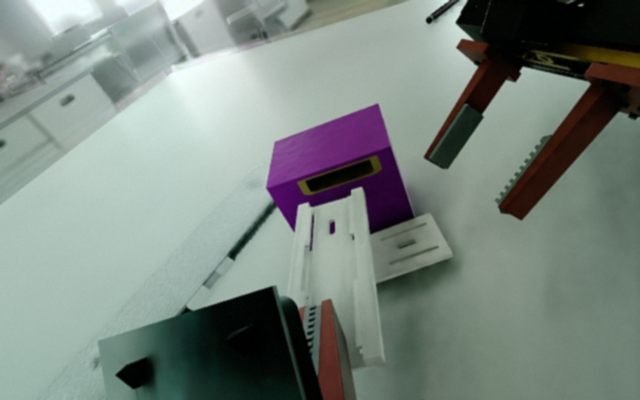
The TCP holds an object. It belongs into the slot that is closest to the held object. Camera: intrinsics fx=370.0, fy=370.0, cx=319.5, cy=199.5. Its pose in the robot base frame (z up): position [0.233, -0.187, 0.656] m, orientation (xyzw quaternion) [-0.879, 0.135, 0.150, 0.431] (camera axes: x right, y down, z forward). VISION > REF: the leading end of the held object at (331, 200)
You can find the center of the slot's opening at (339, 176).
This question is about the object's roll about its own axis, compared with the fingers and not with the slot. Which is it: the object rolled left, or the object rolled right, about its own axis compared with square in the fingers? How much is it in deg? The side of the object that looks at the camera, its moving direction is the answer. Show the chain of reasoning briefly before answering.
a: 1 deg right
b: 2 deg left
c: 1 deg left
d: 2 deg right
Across its leading end, its midline runs from (300, 209) to (363, 190)
Square in the fingers, that would run from (299, 208) to (364, 191)
So it's rolled about 2° left
So: b
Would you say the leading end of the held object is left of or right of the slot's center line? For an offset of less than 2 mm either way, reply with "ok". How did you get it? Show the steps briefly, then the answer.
Leading end at (331, 200), slot at (339, 176)
Gap along the axis ≈ 22.0 mm
Pushed straight in, it lands at (330, 178)
Its miss has a component of 9.1 px left
Scale that way ≈ 1.55 px/mm
Offset = 9.1 / 1.55 = 5.9 mm
So: Left
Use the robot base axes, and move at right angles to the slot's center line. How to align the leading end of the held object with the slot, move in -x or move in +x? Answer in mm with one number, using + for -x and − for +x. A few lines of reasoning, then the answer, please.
Move right ≈ 5.9 mm, along [0.94, -0.11, -0.31]
Move away from the camera ≈ -1.1 mm, along [-0.31, 0.04, -0.95]
x: 5.9 × 0.94 + -1.1 × -0.31 = 5.9 mm
So: -5.9
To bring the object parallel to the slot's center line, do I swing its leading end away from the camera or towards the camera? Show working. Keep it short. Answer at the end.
If it were straight, the object would be seen about 39° from end-on
It's seen about 36° from end-on
Its tail end leans 39 - 36 = 3° towards the camera, so its leading end points away from the camera
So: Towards
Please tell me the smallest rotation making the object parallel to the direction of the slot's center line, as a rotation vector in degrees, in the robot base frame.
[4, 0, 0]
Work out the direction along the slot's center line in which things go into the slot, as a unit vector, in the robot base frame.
[0.12, 0.99, 0.00]
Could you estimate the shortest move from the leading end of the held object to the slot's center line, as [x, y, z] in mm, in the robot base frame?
[5.9, -0.7, -0.8]
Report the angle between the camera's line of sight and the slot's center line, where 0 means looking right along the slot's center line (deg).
36
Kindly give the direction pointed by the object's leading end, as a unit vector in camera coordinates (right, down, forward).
[0.03, -0.59, 0.81]
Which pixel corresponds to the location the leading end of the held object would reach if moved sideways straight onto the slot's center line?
(340, 198)
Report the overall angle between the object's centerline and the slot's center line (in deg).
4
